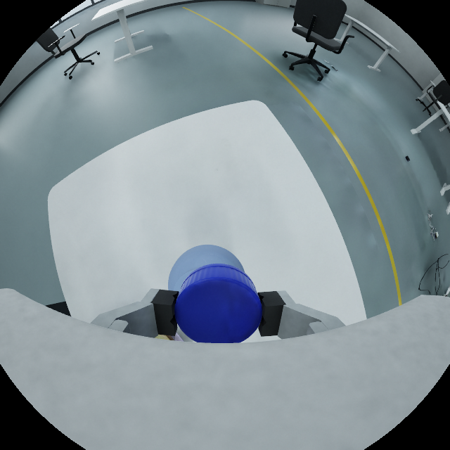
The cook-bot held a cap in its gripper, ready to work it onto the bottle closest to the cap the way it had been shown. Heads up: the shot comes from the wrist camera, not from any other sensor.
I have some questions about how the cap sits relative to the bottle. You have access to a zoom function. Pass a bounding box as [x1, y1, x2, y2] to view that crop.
[160, 200, 310, 350]
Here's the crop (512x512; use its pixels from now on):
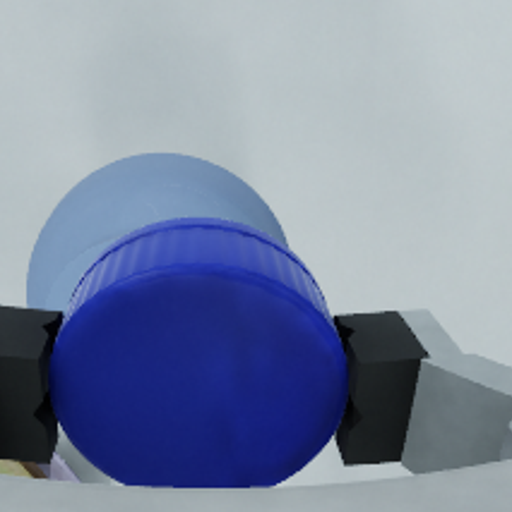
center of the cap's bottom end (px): [197, 337]
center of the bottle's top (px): [144, 336]
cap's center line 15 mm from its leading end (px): [197, 389]
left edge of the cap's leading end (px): [68, 332]
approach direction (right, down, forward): [-0.05, 0.18, 0.98]
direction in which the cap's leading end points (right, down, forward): [-0.03, -0.10, 0.99]
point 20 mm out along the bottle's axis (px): [134, 367]
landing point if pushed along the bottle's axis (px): [197, 327]
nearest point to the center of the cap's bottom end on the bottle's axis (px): [141, 346]
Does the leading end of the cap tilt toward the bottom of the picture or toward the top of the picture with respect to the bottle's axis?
up
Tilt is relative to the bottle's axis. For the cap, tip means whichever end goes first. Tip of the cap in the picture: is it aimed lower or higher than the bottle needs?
higher
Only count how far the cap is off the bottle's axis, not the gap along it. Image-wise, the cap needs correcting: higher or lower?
Lower
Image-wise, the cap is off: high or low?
High
